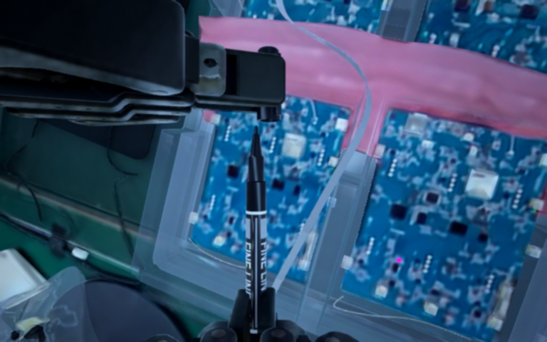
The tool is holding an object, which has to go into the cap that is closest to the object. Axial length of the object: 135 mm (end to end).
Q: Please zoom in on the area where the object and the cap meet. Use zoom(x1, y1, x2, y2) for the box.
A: zoom(230, 90, 330, 190)
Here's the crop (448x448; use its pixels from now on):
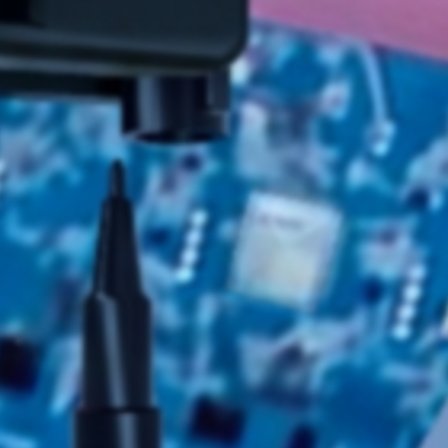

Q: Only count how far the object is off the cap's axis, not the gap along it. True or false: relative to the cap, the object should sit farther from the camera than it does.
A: False

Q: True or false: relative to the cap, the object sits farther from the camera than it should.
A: True

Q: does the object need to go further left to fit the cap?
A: no

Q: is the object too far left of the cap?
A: yes

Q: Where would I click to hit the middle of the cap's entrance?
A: (174, 136)

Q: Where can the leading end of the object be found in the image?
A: (117, 158)

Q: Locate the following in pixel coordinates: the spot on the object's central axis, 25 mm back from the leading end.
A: (117, 395)

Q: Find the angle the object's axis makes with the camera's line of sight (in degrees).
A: 84 degrees

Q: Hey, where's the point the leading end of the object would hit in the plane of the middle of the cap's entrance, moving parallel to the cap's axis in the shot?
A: (117, 142)

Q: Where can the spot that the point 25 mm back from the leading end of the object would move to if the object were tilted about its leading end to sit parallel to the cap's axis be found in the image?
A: (115, 396)
